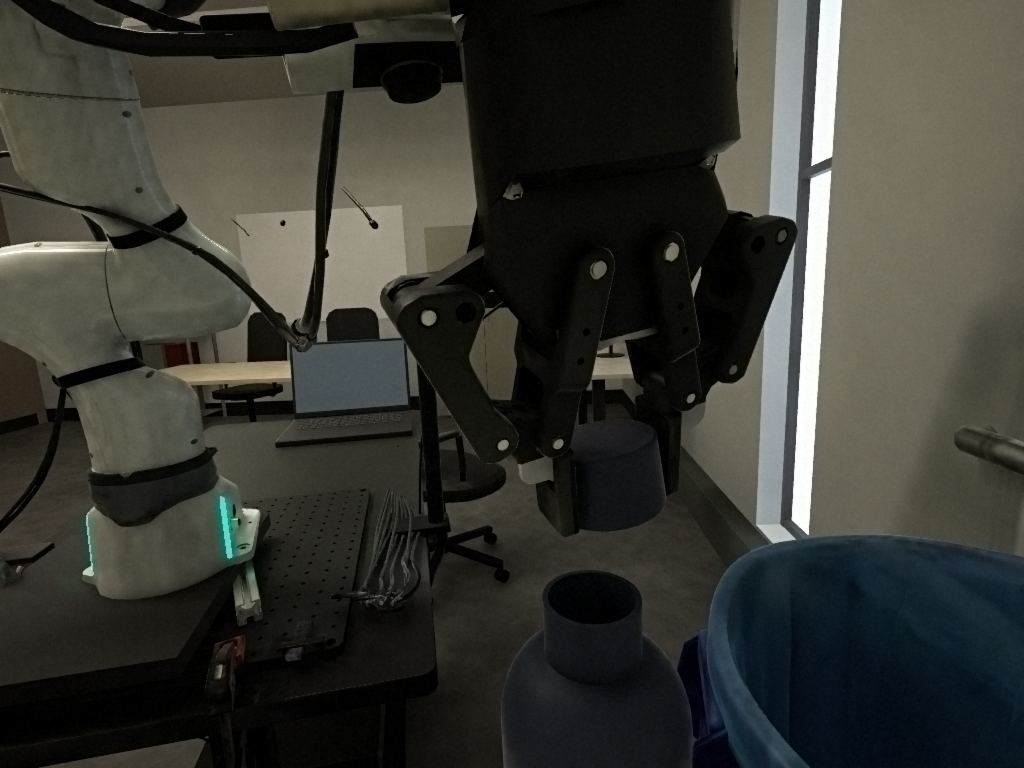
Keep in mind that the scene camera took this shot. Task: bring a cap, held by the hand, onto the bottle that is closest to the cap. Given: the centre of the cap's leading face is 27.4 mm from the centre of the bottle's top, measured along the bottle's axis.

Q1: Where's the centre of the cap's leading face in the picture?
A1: [611, 504]

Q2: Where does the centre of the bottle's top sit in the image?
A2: [591, 596]

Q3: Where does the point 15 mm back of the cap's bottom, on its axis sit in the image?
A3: [605, 469]

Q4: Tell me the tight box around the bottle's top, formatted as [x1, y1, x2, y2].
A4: [542, 570, 642, 628]

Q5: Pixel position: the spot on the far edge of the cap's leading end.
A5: [609, 480]

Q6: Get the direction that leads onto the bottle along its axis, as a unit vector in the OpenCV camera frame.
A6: [0.05, 0.98, 0.18]

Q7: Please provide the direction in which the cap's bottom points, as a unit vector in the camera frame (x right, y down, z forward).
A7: [0.21, 0.95, 0.23]

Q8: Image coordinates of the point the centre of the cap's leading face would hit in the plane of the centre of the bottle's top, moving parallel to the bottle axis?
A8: [612, 567]

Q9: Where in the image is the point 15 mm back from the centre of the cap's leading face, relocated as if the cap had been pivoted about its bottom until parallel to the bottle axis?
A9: [611, 468]

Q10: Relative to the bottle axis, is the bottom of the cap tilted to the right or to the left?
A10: Right

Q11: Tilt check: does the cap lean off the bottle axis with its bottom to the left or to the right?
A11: Right

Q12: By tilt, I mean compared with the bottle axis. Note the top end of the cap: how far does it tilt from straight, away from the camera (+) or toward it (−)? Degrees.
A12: -5°

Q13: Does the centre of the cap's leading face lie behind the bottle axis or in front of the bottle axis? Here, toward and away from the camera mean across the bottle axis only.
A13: Behind

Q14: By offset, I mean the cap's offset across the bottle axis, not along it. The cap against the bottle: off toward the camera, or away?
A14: away

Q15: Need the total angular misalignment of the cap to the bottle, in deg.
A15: 10
